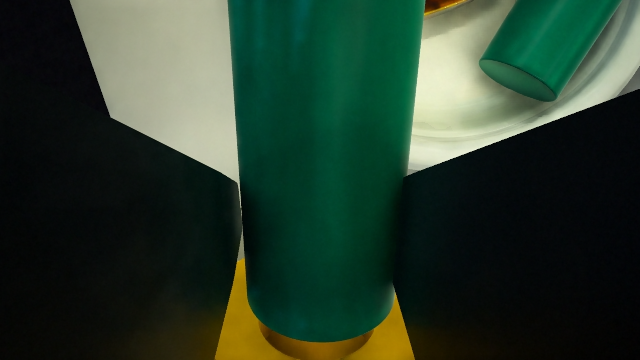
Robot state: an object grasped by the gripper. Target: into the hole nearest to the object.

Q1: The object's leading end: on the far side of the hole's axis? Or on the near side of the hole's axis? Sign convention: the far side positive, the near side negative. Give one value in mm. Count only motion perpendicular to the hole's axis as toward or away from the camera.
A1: -20.9

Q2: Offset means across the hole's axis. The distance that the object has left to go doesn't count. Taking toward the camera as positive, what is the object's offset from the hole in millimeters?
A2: 20.9 mm

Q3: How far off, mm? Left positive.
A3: -0.8 mm

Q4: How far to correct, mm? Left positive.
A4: 0.8 mm

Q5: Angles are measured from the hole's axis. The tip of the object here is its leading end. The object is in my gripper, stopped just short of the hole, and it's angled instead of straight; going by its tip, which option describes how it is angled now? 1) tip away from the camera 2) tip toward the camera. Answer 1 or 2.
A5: 2

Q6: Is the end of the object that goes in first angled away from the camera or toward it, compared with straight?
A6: toward

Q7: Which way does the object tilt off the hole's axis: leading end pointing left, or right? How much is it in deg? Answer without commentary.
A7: 0°
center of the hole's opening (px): (317, 312)
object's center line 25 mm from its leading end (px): (322, 175)
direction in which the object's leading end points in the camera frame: [-0.01, 0.92, 0.39]
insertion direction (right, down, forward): [-0.02, 0.89, 0.45]
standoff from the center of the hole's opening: 26.3 mm
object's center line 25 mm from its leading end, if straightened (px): (324, 178)
